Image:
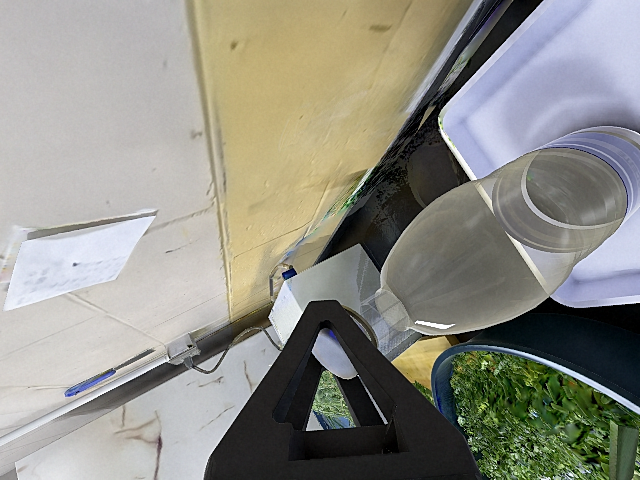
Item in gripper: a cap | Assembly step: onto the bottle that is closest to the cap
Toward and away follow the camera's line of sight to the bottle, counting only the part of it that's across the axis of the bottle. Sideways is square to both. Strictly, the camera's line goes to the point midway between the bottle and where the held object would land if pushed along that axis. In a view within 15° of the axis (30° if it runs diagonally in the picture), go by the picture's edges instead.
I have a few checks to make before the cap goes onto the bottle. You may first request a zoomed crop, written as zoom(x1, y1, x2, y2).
zoom(300, 250, 440, 390)
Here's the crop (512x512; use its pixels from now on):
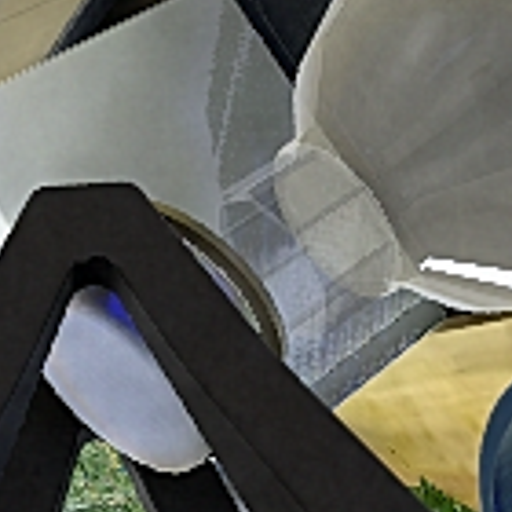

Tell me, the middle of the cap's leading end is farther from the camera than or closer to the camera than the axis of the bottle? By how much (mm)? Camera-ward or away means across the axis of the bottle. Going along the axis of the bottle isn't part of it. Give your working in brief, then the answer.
Leading end at [183, 292], bottle at [267, 265]
Gap along the axis ≈ 16.7 mm
Pushed straight on, it lands at [271, 234]
Its miss has a component of 20.2 px closer to the camera
Scale that way ≈ 3.07 px/mm
Offset = 20.2 / 3.07 = 6.6 mm
Answer: Closer, 6.6 mm

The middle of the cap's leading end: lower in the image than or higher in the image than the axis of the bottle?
Higher

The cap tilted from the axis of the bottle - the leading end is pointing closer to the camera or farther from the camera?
Farther

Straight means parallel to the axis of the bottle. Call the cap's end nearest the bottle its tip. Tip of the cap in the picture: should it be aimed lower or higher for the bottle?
lower

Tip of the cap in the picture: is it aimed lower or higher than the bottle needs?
higher

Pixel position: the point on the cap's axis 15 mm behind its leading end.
[120, 369]

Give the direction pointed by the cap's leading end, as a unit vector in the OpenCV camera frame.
[0.62, -0.47, 0.62]

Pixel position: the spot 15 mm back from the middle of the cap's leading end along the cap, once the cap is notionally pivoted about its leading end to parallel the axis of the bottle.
[97, 349]
